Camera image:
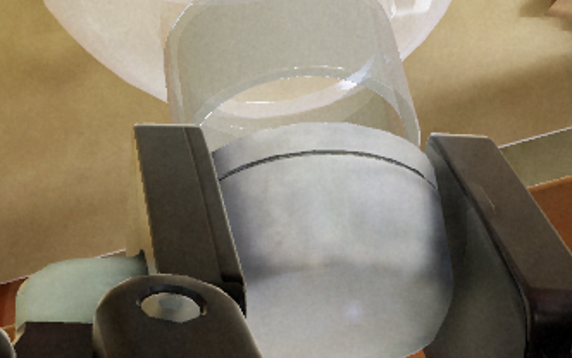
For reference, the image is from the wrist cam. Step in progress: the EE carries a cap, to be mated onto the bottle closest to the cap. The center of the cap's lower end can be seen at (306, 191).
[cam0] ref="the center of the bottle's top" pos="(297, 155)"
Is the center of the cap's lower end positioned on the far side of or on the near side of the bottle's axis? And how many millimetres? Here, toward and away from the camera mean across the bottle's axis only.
far side, 1.0 mm
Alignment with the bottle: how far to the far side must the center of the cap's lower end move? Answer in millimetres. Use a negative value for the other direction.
-1.0
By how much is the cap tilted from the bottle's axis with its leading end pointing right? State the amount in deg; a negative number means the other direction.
3
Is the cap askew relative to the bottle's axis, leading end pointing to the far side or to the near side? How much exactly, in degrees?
near side, 9°
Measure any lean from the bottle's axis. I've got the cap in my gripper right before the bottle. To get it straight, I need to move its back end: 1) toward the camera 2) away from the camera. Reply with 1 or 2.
1
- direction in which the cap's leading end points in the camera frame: [0.00, -0.76, 0.65]
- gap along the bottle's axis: 4.3 mm
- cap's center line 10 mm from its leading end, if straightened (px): (320, 266)
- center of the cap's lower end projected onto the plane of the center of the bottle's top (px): (300, 160)
